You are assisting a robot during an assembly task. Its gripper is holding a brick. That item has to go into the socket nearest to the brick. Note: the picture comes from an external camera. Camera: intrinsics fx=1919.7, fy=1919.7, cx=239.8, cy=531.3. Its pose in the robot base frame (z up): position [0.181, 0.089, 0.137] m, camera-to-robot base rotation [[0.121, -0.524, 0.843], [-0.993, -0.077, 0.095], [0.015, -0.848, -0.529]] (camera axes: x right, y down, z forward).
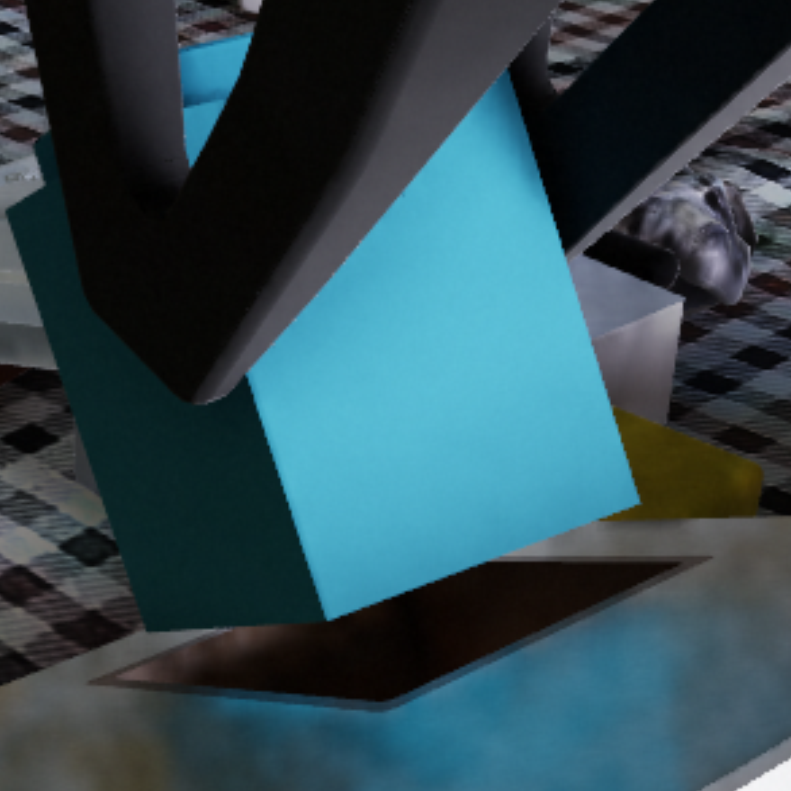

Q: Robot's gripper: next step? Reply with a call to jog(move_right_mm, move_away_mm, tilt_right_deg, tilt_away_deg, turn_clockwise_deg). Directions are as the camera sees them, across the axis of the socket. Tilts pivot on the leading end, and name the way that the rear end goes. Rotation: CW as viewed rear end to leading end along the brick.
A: jog(-0.2, -0.2, 4, -5, -8)
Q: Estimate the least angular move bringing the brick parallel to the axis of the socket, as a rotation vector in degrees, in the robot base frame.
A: [5, -4, -1]
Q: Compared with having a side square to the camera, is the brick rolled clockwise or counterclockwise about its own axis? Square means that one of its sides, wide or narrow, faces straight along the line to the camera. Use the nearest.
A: counterclockwise
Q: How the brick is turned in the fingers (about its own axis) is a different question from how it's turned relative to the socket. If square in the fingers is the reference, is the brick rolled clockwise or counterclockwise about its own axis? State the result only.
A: clockwise
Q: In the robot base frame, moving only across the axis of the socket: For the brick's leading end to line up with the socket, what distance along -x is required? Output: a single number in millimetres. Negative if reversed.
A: +0.3
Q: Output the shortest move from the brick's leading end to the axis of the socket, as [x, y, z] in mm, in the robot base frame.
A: [-0.3, 0.1, 0.1]
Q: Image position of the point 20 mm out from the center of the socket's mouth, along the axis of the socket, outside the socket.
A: (342, 390)
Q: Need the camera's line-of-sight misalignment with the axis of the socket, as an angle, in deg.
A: 77.2°
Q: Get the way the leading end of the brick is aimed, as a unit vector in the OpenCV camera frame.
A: [0.29, 0.95, 0.07]
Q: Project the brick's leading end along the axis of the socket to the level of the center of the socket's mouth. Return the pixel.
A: (395, 620)
